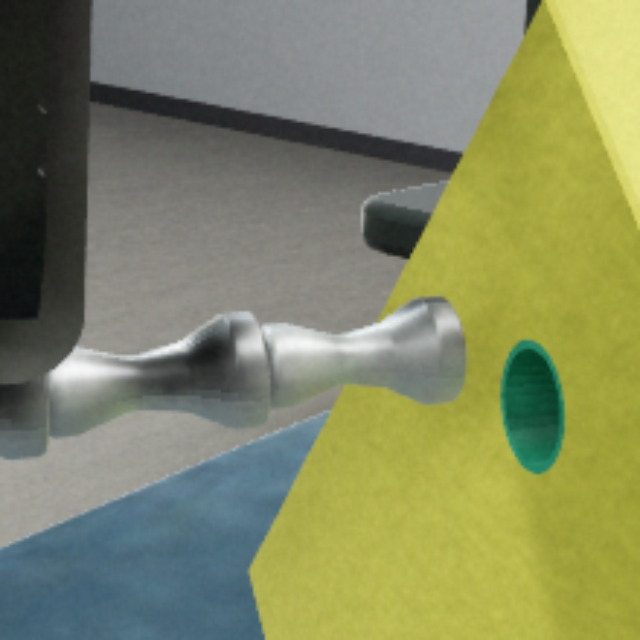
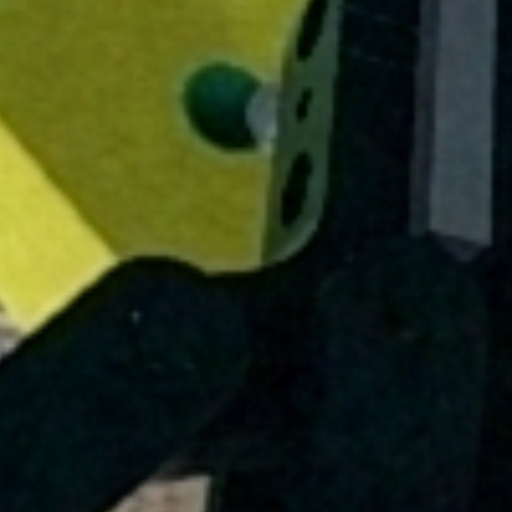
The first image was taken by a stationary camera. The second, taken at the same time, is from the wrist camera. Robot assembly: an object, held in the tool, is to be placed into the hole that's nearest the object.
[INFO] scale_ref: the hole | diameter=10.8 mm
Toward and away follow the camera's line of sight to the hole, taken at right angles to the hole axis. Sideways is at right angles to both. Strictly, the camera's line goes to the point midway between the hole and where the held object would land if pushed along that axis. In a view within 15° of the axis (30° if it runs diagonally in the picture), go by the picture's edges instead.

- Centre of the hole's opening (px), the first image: [531, 406]
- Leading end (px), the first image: [446, 349]
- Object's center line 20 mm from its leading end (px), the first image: [224, 370]
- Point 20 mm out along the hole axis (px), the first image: [320, 427]
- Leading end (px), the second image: [284, 124]
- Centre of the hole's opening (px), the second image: [230, 108]
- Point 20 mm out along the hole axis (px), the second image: [293, 23]
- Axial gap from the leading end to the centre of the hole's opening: 7 mm
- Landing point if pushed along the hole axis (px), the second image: [263, 150]
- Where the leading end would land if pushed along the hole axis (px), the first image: [512, 344]
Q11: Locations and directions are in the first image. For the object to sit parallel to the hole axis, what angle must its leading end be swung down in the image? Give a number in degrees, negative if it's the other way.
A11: 1
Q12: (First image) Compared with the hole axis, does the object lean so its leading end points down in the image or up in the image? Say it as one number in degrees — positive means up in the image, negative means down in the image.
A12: 1
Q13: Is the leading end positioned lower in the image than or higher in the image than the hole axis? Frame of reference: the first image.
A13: Higher
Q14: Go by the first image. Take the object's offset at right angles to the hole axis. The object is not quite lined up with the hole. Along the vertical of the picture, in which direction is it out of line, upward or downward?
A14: Upward
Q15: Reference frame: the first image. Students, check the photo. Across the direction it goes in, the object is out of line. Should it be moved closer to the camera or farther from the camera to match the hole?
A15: Closer
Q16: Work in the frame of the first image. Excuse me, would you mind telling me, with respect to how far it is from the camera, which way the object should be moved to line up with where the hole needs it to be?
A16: Nearer the camera
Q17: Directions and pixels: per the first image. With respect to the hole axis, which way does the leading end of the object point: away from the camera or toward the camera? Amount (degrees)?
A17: 1° toward
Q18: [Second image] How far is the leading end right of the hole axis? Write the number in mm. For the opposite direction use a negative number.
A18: 6
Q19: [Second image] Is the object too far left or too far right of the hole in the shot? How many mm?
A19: Right, 6 mm
